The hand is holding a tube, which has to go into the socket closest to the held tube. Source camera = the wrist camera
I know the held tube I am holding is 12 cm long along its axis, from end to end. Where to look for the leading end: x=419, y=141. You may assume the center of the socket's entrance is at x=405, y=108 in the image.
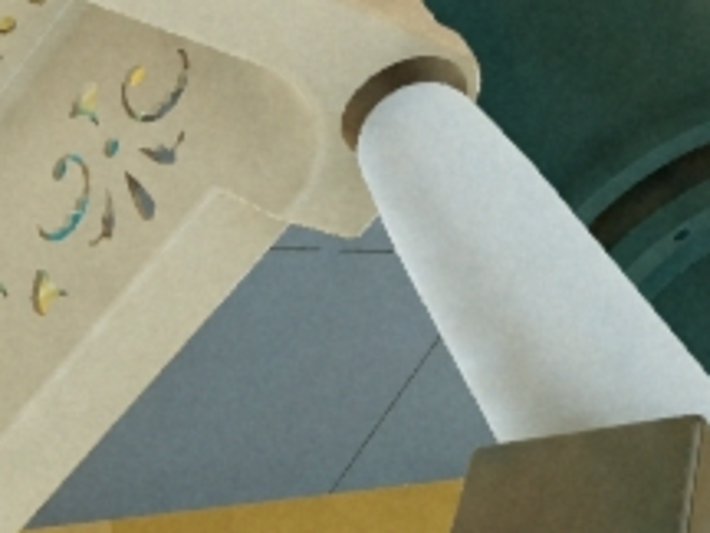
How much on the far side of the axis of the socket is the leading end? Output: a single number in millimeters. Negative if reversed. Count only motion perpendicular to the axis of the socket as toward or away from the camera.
0.4

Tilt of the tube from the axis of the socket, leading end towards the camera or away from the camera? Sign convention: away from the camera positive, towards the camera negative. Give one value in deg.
21

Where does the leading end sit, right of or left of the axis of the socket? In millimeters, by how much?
left, 0.5 mm

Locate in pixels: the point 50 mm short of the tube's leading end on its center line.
x=588, y=391

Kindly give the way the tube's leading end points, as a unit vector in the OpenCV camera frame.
[-0.35, -0.40, 0.85]

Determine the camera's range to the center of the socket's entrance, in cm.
15.9 cm

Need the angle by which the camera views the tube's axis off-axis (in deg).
31°

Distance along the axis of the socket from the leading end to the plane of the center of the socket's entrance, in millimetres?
5.1 mm

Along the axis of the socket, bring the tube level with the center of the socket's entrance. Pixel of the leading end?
x=402, y=112

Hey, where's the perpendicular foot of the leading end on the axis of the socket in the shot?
x=422, y=137
